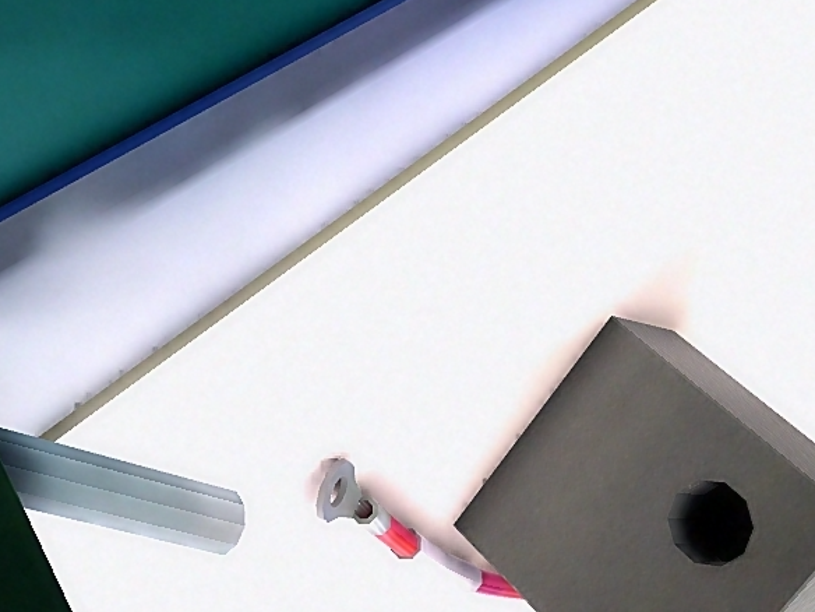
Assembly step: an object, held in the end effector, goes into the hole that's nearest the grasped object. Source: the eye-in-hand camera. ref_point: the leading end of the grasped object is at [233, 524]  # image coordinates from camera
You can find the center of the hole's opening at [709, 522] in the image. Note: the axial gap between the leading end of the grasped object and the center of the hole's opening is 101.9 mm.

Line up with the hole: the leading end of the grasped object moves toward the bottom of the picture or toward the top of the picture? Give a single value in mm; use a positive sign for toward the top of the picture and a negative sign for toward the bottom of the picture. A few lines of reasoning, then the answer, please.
Leading end at [233, 524], hole at [709, 522]
Gap along the axis ≈ 101.9 mm
Pushed straight in, it lands at [706, 522]
Its miss has a component of 0.2 px toward the bottom of the picture
Scale that way ≈ 7.66 px/mm
Offset = 0.2 / 7.66 = 0.0 mm
Answer: 0.0
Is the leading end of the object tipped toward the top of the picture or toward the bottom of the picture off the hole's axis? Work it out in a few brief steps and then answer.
Leading end at [233, 524]
20 mm back along its center line: [31, 473]
If it were straight, that would be at [61, 525]
The difference has a component of 52.8 px toward the top of the picture
At about 13.77 px/mm, that's 52.8 / 13.77 = 3.8 mm
Its back end leans asin(3.8 / 20) = 11° that way, so its leading end points toward the bottom of the picture
Answer: Down
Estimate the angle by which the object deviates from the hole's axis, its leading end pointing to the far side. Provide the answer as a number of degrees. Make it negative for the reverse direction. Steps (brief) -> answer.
If it were straight, the object would be seen about 39° from end-on
It's seen about 52° from end-on
Its back end leans 52 - 39 = 13° to the far side, so its leading end points to the near side
Answer: -13
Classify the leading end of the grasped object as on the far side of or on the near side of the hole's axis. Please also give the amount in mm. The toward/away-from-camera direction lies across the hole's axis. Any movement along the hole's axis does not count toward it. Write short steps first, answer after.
Leading end at [233, 524], hole at [709, 522]
Gap along the axis ≈ 101.9 mm
Pushed straight in, it lands at [706, 522]
Its miss has a component of 3.3 px to the far side
Scale that way ≈ 7.42 px/mm
Offset = 3.3 / 7.42 = 0.4 mm
Answer: 0.4 mm to the far side
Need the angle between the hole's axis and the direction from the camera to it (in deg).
21
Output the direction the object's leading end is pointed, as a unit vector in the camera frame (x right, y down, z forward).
[0.80, 0.32, 0.51]
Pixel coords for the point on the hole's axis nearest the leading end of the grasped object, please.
[237, 524]
